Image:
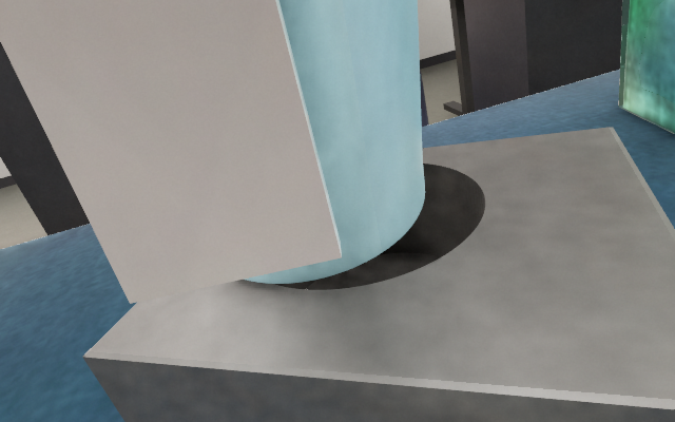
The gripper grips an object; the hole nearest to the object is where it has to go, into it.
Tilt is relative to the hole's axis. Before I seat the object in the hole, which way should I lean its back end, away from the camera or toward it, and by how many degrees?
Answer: Away from the camera, by 9 degrees.
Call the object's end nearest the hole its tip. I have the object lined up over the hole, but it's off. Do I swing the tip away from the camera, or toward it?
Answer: Toward the camera.
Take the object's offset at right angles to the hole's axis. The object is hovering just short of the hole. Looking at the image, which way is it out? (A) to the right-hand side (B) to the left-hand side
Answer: B
